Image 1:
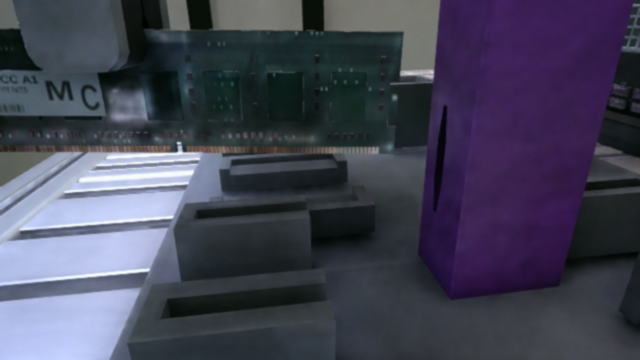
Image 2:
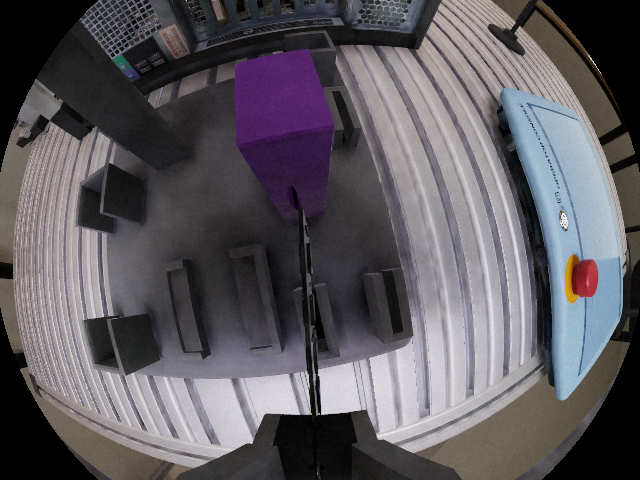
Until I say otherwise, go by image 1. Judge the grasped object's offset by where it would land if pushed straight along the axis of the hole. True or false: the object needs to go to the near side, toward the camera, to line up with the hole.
False
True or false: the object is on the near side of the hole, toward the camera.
True
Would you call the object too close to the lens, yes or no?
Yes
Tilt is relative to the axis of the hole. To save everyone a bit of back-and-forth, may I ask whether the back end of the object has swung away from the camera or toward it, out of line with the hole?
Away
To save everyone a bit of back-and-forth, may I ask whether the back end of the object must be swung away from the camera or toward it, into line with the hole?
Toward
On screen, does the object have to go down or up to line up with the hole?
Down
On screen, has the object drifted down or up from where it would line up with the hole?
Up
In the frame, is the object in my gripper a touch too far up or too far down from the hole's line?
up
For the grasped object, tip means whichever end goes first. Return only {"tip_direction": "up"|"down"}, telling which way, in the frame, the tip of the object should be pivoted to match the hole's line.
{"tip_direction": "up"}
